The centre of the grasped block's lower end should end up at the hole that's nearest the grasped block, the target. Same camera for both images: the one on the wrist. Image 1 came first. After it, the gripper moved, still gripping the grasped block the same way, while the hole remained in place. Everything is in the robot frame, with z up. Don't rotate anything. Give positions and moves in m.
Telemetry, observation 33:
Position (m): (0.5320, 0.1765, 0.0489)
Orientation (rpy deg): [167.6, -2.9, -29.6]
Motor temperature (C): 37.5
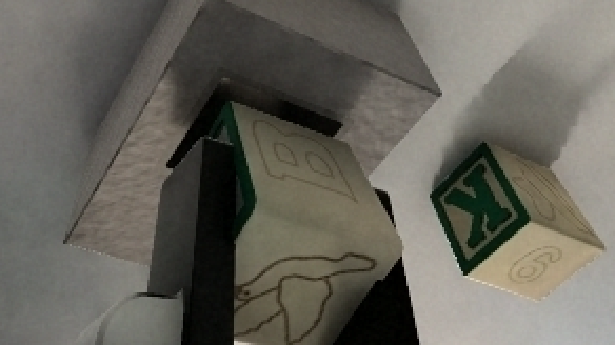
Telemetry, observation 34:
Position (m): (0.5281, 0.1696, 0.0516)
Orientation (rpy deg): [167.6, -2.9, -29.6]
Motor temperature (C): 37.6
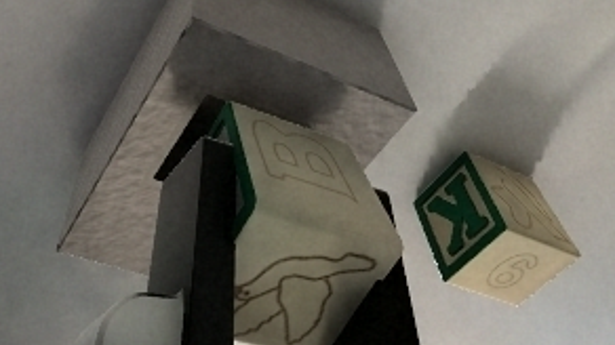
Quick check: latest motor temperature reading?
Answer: 37.6 C

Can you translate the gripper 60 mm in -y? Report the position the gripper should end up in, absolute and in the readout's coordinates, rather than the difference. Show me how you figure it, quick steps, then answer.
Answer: Now at (0.5281, 0.1696, 0.0516)
Move by (0.0000, -0.0600, 0.0000)
x: 0.5281 + 0.0000 = 0.5281
y: 0.1696 - 0.0600 = 0.1096
z: 0.0516 + 0.0000 = 0.0516
=> (0.5281, 0.1096, 0.0516)
